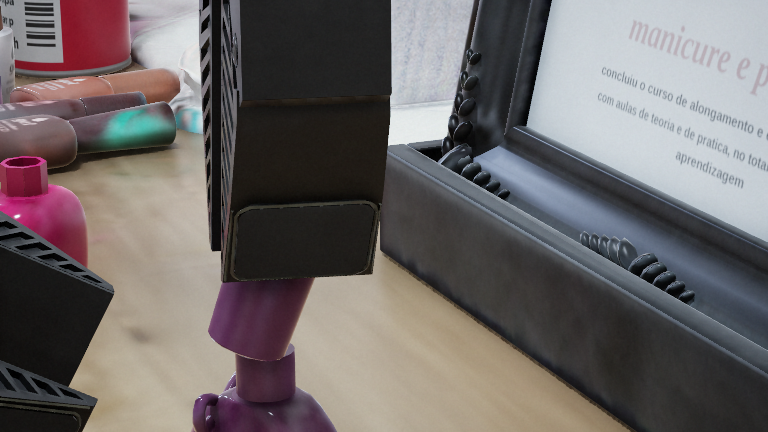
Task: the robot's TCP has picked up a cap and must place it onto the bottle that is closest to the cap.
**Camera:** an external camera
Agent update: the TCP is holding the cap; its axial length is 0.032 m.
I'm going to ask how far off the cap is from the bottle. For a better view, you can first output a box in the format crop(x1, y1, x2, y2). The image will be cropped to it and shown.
crop(150, 242, 340, 432)
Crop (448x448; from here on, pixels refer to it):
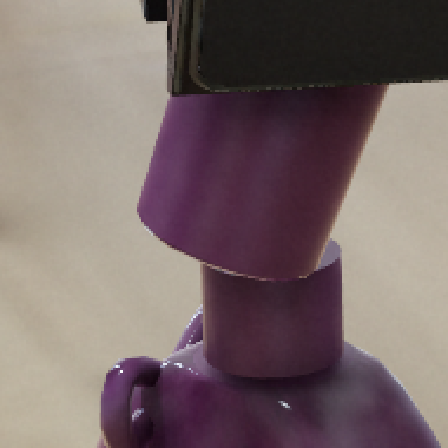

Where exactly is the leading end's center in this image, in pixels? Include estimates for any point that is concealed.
x=225, y=242

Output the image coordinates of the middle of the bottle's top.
x=270, y=252

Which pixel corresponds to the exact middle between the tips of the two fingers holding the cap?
x=326, y=31

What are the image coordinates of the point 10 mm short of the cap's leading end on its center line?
x=264, y=128

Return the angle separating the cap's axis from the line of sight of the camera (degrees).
72°

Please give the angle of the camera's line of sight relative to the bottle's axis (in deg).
70°

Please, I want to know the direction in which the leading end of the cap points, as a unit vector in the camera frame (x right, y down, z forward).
[-0.33, 0.92, 0.22]

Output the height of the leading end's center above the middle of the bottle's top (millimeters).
4.1 mm

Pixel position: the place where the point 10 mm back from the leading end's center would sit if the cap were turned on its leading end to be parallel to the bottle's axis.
x=221, y=123

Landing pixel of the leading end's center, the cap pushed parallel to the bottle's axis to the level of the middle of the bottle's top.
x=227, y=291

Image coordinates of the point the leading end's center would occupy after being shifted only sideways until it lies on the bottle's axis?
x=269, y=204

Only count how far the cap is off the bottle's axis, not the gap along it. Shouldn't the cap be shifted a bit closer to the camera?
No

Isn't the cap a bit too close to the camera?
Yes

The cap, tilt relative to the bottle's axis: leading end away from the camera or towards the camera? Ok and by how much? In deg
towards, 1°
